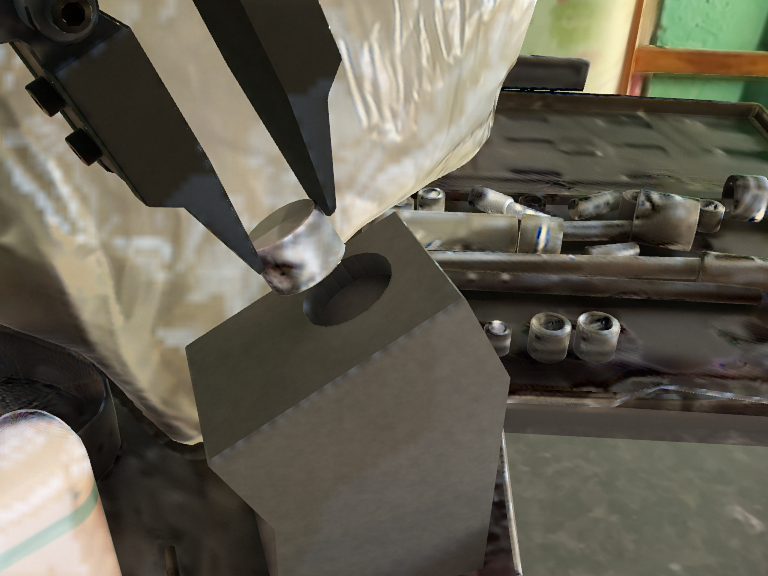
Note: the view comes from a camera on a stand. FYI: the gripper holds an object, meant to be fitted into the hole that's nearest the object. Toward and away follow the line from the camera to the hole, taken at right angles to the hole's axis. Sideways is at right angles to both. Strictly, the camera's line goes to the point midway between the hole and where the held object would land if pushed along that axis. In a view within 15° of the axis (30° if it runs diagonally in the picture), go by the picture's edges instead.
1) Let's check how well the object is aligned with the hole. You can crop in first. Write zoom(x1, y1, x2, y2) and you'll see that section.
zoom(240, 200, 450, 410)
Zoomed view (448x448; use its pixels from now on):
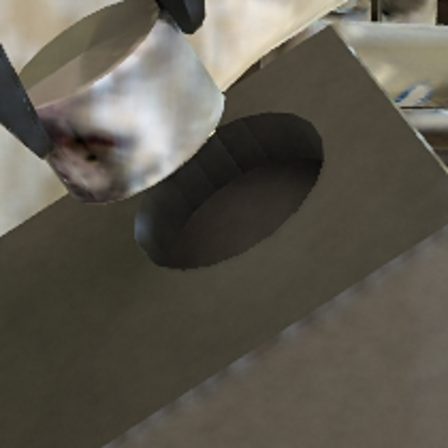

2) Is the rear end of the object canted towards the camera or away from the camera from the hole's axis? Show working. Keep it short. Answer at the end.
Leading end at (149, 146)
10 mm back along its center line: (94, 69)
If it were straight, that would be at (97, 74)
The difference has a component of 6.7 px away from the camera
At about 4.97 px/mm, that's 6.7 / 4.97 = 1.3 mm
Its rear end leans asin(1.3 / 10) = 7° that way, so its leading end points towards the camera
=> Away

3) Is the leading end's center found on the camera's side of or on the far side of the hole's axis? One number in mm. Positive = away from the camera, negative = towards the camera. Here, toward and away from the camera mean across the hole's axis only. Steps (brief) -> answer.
Leading end at (149, 146), hole at (227, 188)
Gap along the axis ≈ 12.6 mm
Pushed straight in, it lands at (209, 230)
Its miss has a component of 24.2 px towards the camera
Scale that way ≈ 5.4 px/mm
Offset = 24.2 / 5.4 = 4.5 mm
=> -4.5

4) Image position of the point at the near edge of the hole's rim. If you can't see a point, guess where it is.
(265, 240)

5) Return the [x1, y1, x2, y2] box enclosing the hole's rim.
[134, 112, 323, 268]

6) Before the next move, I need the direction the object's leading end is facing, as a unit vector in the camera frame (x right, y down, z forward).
[0.48, 0.74, 0.47]

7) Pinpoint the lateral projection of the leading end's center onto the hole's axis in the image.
(169, 104)

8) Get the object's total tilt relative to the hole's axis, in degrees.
8
